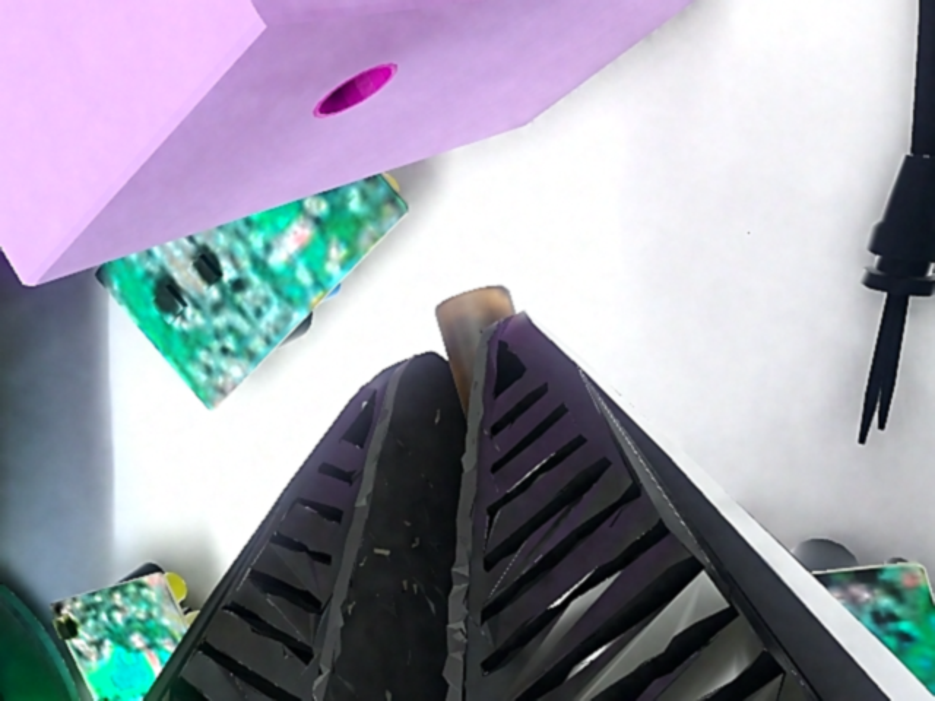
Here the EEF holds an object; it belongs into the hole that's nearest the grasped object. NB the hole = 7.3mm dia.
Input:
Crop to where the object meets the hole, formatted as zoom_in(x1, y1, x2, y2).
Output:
zoom_in(170, 0, 620, 450)
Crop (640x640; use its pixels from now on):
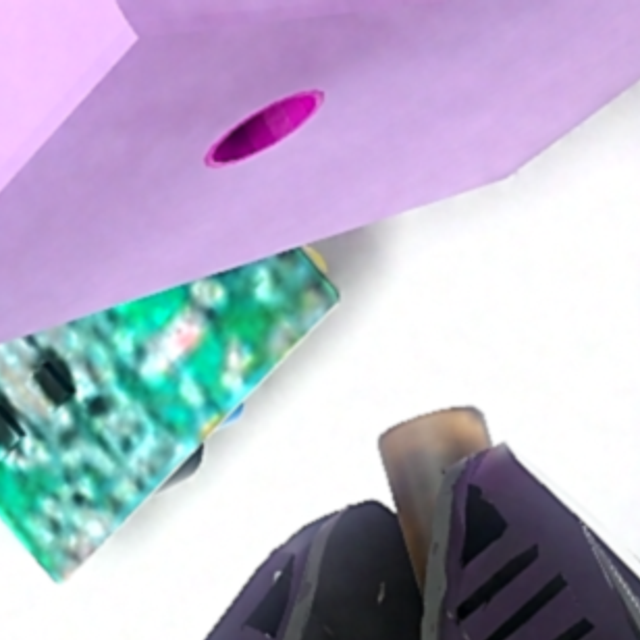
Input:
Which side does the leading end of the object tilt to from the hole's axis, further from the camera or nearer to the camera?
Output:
Further
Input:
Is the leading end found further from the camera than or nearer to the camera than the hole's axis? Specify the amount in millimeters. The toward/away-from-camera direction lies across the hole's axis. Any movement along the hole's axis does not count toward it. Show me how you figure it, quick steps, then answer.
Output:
Leading end at (428, 424), hole at (264, 129)
Gap along the axis ≈ 20.6 mm
Pushed straight in, it lands at (254, 124)
Its miss has a component of 10.2 px nearer to the camera
Scale that way ≈ 4.49 px/mm
Offset = 10.2 / 4.49 = 2.3 mm
So: Nearer, 2.3 mm
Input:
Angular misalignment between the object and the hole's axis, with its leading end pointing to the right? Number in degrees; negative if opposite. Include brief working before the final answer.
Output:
Leading end at (428, 424)
10 mm back along its center line: (476, 584)
If it were straight, that would be at (512, 568)
The difference has a component of 37.6 px to the left
At about 16.84 px/mm, that's 37.6 / 16.84 = 2.2 mm
Its rear end leans asin(2.2 / 10) = 13° that way, so its leading end points to the right
So: 13
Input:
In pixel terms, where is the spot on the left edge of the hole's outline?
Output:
(212, 160)
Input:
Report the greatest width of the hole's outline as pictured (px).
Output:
119 px
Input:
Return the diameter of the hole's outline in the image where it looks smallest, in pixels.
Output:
32 px
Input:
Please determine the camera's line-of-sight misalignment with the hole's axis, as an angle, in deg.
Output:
75°
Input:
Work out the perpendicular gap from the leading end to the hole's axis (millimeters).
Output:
2.3 mm
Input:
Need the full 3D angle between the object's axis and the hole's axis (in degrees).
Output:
17°
